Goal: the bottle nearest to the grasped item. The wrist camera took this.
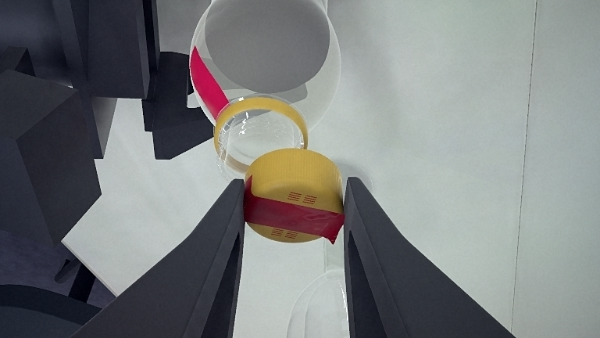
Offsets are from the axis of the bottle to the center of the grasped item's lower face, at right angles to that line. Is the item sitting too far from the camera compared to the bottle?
Yes
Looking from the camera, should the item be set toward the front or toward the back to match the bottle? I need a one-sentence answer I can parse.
It should be set toward the front.
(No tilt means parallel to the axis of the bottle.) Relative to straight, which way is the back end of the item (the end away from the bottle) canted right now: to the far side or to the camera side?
Far side
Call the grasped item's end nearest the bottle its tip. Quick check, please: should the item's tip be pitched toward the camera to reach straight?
No
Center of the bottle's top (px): [259, 168]
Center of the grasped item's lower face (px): [293, 182]
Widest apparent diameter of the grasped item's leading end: 97 px
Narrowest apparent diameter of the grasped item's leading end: 65 px
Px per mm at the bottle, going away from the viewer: 2.4
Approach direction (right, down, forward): [-0.01, -0.68, 0.73]
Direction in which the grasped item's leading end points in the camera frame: [0.00, -0.73, 0.69]
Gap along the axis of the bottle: 5 mm
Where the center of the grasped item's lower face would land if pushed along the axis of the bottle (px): [293, 172]
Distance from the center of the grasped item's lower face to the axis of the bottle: 11 mm
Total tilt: 4°
